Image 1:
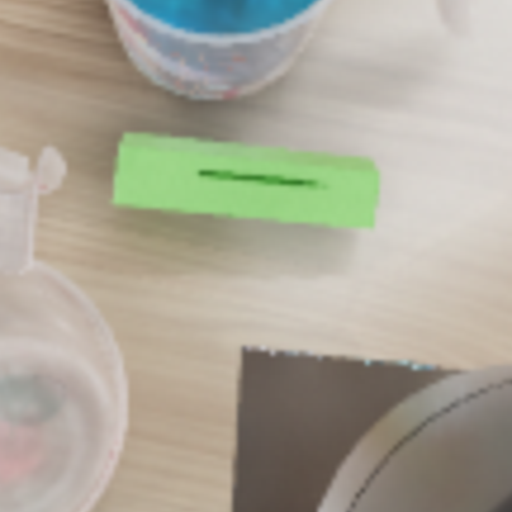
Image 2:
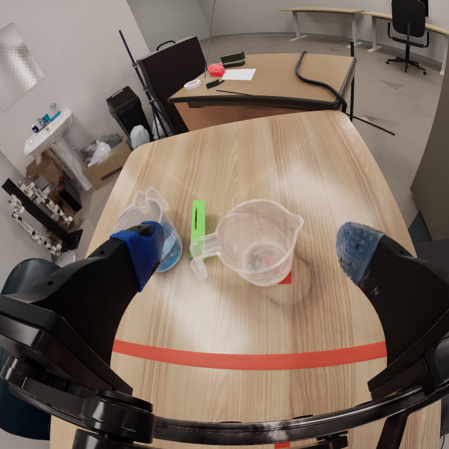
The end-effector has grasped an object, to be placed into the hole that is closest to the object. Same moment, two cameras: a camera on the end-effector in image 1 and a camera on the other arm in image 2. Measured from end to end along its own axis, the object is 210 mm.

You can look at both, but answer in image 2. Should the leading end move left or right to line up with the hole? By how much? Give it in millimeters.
right, 5 mm

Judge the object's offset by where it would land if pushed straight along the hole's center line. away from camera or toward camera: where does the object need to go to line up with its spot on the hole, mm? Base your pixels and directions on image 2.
toward camera, 8 mm

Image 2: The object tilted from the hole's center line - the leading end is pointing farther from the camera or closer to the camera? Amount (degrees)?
farther, 1°
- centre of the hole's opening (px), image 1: [263, 179]
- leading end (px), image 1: [354, 358]
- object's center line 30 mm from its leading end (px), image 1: [370, 411]
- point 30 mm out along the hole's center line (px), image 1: [267, 196]
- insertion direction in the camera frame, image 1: [-0.11, -0.06, 0.99]
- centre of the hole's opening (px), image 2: [196, 218]
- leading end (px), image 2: [205, 73]
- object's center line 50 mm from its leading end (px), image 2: [210, 26]
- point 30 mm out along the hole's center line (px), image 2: [197, 204]
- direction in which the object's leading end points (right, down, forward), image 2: [-0.13, 0.63, 0.76]
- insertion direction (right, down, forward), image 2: [-0.14, 0.65, 0.75]
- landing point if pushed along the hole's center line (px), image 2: [192, 214]
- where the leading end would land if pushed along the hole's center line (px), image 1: [287, 167]
